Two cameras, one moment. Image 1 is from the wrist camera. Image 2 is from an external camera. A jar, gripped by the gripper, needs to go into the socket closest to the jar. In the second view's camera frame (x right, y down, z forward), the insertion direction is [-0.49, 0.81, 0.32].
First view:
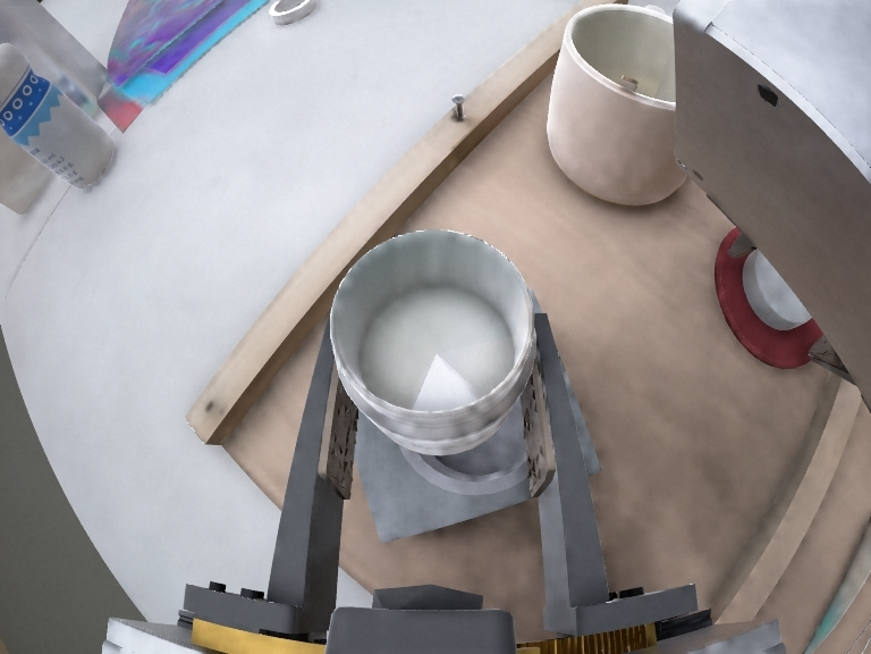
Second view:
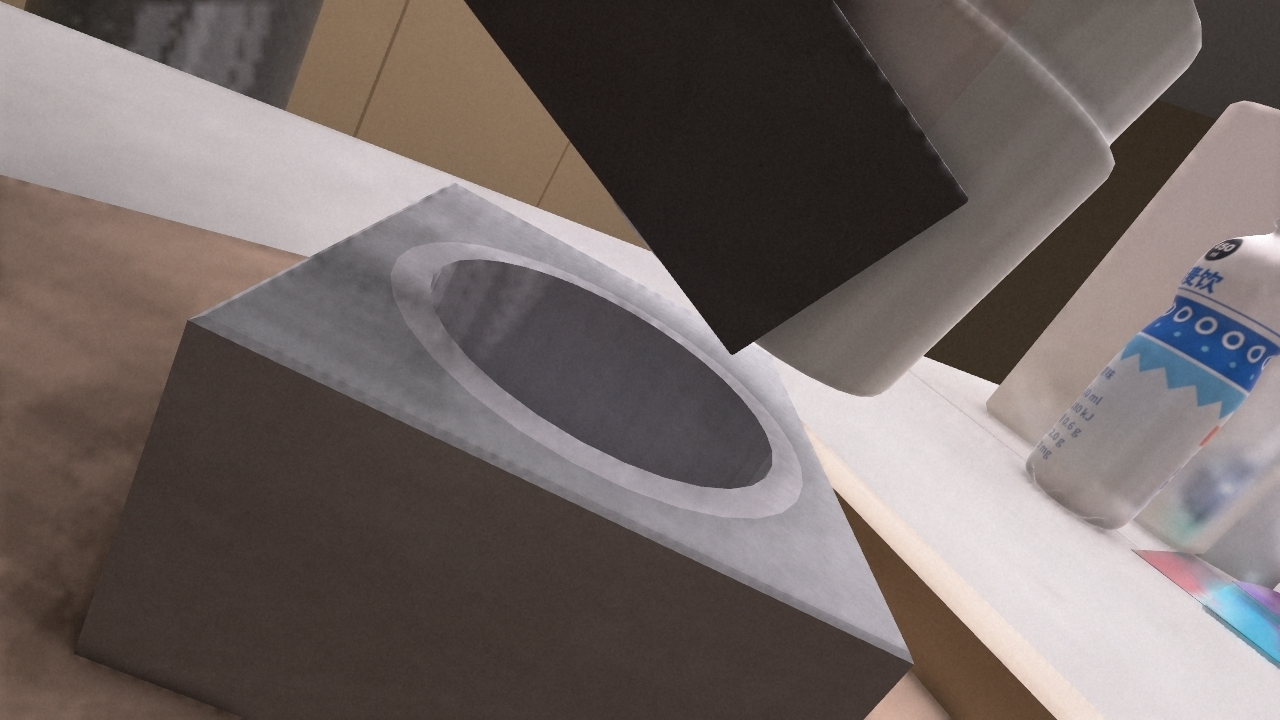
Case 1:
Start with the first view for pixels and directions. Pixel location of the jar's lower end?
[440, 379]
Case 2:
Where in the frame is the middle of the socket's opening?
[475, 410]
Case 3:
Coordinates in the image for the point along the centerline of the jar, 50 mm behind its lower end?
[430, 313]
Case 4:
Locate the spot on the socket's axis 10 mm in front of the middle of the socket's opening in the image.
[473, 407]
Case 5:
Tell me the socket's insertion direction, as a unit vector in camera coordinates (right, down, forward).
[0.14, 0.27, 0.95]
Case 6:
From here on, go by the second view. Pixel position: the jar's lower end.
[746, 274]
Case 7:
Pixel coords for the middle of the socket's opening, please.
[611, 360]
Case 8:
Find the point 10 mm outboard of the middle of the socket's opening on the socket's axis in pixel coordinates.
[646, 300]
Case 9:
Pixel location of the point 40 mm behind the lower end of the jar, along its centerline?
[957, 22]
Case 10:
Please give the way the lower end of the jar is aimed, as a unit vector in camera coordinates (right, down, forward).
[-0.57, 0.71, 0.41]
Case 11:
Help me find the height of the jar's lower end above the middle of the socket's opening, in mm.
18.6 mm
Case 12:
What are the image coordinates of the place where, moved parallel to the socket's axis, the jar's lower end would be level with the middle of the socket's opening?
[680, 377]
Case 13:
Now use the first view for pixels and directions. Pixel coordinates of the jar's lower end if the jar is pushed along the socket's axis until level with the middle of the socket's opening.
[446, 386]
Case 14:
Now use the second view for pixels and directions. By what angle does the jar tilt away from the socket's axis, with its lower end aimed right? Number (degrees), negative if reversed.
-7
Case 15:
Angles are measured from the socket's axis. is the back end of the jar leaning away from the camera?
no
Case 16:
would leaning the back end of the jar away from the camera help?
yes
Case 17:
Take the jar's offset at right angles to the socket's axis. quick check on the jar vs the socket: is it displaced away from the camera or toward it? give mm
away from the camera, 9.5 mm
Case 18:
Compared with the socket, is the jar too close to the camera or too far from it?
Too far
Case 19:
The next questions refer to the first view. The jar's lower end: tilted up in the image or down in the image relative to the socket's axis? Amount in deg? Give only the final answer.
down, 8°
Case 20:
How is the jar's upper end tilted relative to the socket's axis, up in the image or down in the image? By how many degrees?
up, 8°
